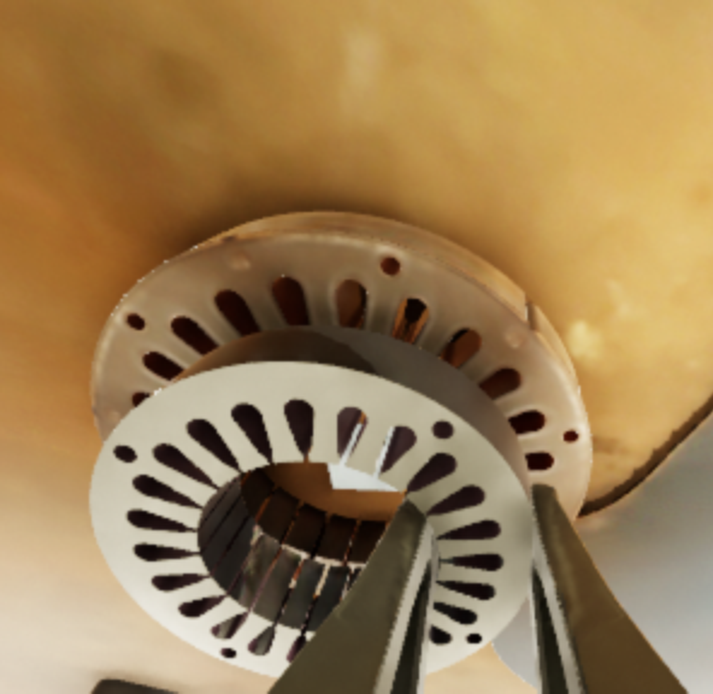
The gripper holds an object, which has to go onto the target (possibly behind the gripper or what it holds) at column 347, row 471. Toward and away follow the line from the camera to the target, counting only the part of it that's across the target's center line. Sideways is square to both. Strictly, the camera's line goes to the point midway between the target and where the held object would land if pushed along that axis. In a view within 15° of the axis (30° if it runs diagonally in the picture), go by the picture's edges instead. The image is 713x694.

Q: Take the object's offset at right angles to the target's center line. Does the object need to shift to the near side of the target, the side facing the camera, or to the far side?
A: far

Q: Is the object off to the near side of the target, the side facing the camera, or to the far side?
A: near

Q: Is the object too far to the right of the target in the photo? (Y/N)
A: Y

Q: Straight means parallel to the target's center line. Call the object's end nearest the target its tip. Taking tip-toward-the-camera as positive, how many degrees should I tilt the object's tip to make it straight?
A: 5 degrees

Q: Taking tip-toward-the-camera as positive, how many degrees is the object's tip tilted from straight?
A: -5 degrees
